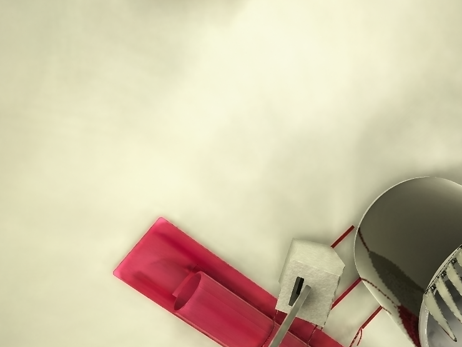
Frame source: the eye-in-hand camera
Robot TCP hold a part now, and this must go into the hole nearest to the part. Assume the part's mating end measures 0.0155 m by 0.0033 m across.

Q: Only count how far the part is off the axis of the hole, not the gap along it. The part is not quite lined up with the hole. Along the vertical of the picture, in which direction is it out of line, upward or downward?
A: Downward
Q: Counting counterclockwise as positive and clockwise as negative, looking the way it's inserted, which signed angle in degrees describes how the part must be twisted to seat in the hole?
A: 15°
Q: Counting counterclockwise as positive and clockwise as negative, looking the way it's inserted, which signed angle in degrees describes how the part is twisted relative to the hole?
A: -15°
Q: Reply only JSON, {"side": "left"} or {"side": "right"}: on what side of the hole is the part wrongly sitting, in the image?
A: {"side": "right"}
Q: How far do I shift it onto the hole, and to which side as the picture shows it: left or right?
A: 3.5 mm to the left
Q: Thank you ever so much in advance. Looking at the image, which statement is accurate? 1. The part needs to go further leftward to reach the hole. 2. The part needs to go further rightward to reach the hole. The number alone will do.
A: 1
